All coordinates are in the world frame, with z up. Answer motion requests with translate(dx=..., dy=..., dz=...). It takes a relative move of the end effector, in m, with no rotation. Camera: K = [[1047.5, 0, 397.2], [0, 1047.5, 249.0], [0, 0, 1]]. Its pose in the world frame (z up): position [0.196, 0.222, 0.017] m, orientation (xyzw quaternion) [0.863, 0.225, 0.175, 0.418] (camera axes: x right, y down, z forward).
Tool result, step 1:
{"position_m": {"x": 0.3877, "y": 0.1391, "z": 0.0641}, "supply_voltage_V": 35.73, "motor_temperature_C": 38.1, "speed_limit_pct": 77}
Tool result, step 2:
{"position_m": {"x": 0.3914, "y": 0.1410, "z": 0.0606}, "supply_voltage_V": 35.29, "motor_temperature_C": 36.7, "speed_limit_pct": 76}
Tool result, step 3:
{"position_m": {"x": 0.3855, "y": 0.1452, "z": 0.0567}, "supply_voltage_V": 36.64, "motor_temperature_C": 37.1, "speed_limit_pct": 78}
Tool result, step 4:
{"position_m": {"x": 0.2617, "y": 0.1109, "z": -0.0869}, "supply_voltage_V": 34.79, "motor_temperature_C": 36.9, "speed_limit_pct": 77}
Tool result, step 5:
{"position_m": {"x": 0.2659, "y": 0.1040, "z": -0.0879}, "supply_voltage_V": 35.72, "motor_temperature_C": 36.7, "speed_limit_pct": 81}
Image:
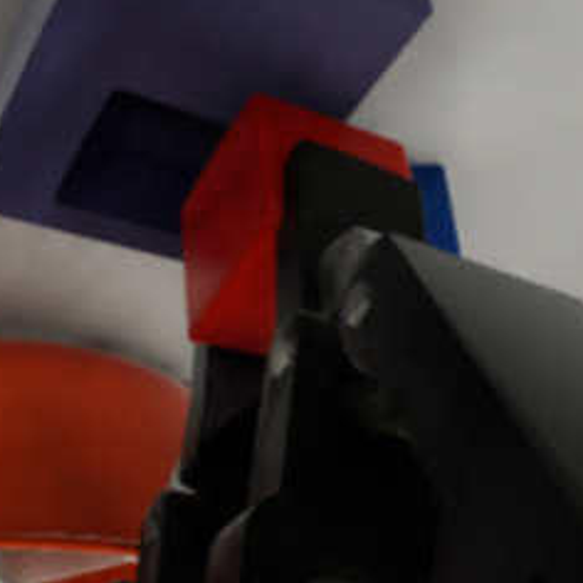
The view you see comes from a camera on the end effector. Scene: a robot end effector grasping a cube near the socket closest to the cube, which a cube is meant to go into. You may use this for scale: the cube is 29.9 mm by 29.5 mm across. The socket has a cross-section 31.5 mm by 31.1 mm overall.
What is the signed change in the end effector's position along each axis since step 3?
{"x": -0.1196, "y": -0.0412, "z": -0.1446}
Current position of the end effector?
{"x": 0.2659, "y": 0.1040, "z": -0.0879}
